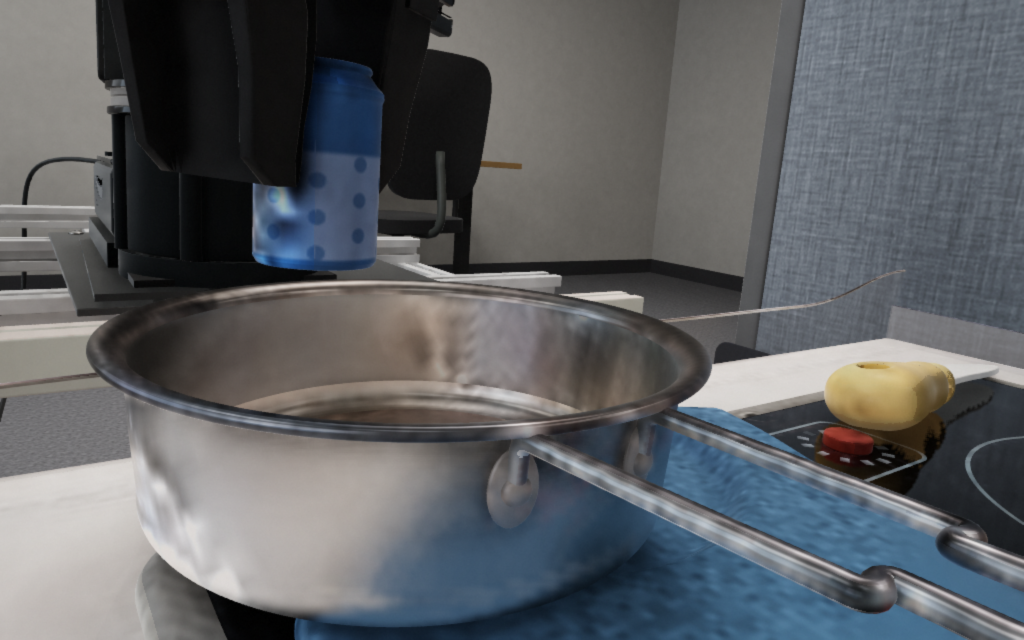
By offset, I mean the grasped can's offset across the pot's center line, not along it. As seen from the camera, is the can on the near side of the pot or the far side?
far

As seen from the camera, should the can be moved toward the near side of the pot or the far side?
near

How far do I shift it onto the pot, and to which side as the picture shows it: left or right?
17.6 mm to the right

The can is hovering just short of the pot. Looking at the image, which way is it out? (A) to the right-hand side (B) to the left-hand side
B

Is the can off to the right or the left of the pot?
It's off to the left.
